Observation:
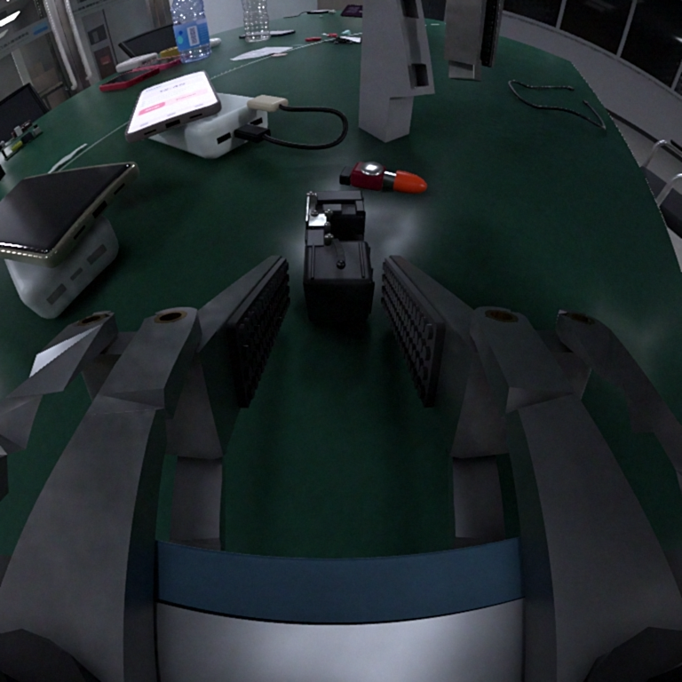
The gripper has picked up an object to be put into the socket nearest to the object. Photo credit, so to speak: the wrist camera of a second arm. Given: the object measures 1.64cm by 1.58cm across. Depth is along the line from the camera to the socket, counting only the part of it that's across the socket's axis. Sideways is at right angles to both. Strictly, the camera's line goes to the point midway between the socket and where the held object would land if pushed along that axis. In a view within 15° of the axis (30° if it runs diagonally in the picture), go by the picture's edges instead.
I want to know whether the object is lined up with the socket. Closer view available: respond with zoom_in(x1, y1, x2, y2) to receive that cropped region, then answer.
zoom_in(360, 0, 500, 140)
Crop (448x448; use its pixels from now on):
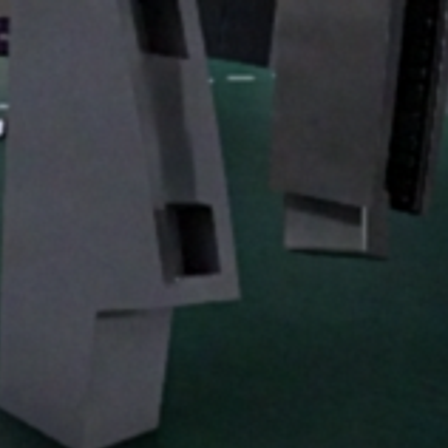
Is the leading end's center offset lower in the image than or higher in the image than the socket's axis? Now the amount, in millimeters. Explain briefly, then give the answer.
Leading end at (298, 218), socket at (194, 239)
Gap along the axis ≈ 30.0 mm
Pushed straight in, it lands at (178, 224)
Its miss has a component of 16.1 px toward the top of the picture
Scale that way ≈ 4.16 px/mm
Offset = 16.1 / 4.16 = 3.9 mm
Answer: 3.9 mm higher
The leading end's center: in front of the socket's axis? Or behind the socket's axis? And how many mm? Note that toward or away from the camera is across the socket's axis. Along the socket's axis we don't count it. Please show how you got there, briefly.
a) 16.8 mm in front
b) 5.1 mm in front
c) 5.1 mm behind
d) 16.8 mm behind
Leading end at (298, 218), socket at (194, 239)
Gap along the axis ≈ 30.0 mm
Pushed straight in, it lands at (178, 224)
Its miss has a component of 13.0 px toward the viewer
Scale that way ≈ 2.54 px/mm
Offset = 13.0 / 2.54 = 5.1 mm
Answer: b
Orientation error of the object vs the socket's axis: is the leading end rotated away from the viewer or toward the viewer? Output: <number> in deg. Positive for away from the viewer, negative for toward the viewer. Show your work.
If it were straight, the object would be seen about 61° from end-on
It's seen about 66° from end-on
Its back end leans 66 - 61 = 5° away from the viewer, so its leading end points toward the viewer
Answer: -5
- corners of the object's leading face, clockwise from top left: (281, 178), (314, 188), (315, 256), (282, 250)
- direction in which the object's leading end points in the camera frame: [-0.74, -0.40, 0.54]
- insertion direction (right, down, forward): [-0.68, -0.41, 0.61]
